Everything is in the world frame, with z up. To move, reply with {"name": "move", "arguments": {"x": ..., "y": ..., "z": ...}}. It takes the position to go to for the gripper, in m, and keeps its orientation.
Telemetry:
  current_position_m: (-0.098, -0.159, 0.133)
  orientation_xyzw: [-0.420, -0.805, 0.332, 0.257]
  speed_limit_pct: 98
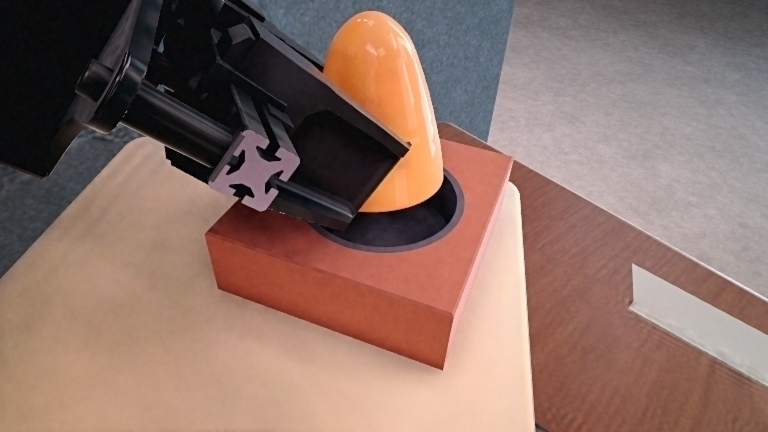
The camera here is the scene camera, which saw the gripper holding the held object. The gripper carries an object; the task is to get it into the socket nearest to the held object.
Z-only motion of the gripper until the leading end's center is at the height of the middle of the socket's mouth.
{"name": "move", "arguments": {"x": -0.098, "y": -0.159, "z": 0.131}}

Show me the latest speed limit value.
98%
